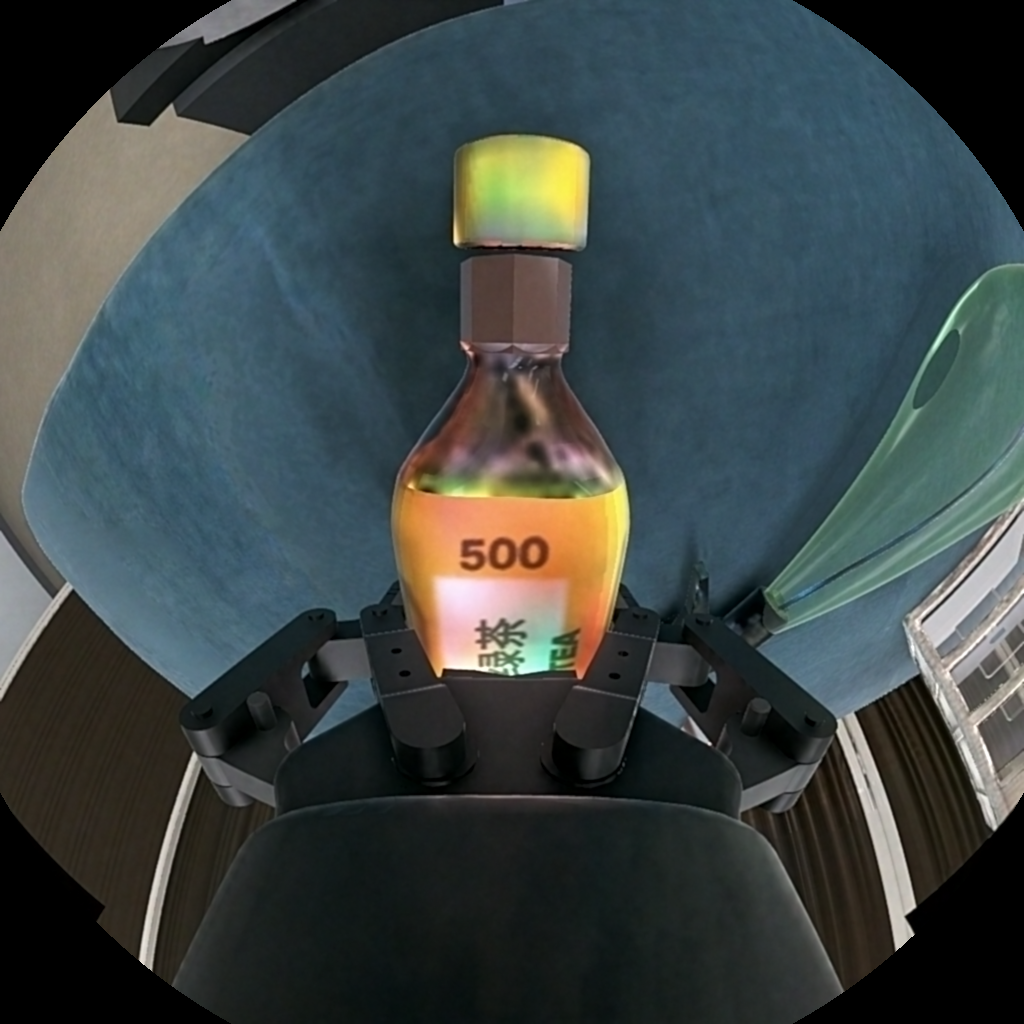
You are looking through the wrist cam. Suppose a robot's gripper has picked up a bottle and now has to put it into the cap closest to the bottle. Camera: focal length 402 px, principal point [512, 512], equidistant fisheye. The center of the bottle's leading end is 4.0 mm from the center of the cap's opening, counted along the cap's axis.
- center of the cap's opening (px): [519, 247]
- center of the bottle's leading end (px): [516, 262]
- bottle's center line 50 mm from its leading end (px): [512, 448]
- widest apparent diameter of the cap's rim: 115 px
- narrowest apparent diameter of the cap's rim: 5 px
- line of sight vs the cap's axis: 88°
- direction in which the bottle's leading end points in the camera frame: [0.02, -0.89, -0.46]
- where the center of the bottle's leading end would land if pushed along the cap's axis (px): [516, 247]
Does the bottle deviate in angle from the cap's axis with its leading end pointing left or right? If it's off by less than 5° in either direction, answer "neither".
neither
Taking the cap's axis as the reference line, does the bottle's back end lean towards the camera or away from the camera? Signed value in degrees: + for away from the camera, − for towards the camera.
-8
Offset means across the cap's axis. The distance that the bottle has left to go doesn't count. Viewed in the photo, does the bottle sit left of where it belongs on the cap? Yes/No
Yes
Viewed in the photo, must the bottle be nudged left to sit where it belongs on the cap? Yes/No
No
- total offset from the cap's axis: 2.0 mm
